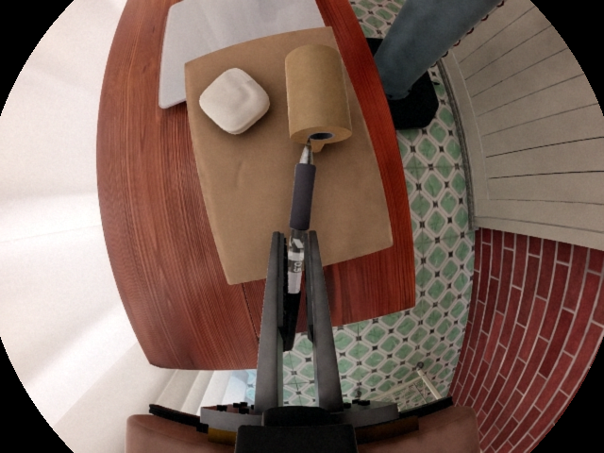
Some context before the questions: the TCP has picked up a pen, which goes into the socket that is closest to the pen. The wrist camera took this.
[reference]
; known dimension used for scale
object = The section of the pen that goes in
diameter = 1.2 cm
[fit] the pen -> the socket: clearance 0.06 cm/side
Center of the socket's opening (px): [321, 136]
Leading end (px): [309, 137]
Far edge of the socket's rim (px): [321, 139]
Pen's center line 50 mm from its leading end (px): [299, 223]
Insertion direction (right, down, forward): [-0.07, -0.99, -0.11]
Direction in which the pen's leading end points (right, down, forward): [0.11, -0.98, -0.18]
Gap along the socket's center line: 0.6 mm
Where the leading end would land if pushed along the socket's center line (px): [309, 136]
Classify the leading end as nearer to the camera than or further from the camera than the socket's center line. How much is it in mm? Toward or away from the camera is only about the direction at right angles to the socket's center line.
Nearer, 1.5 mm
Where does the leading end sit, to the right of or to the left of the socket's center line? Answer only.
Left
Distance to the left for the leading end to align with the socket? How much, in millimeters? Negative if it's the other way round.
-6.8
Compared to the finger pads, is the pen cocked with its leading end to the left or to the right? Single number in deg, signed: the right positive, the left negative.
7.8
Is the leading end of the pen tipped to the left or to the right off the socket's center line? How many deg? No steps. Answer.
Right, 10.8°
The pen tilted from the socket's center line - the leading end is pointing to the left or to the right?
Right
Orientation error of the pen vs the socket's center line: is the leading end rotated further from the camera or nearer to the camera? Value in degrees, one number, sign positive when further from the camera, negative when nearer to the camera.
-3.5
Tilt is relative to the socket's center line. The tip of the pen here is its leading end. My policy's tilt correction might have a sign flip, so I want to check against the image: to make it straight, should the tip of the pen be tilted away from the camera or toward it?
The tip should be tilted away from the camera.
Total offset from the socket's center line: 7.0 mm
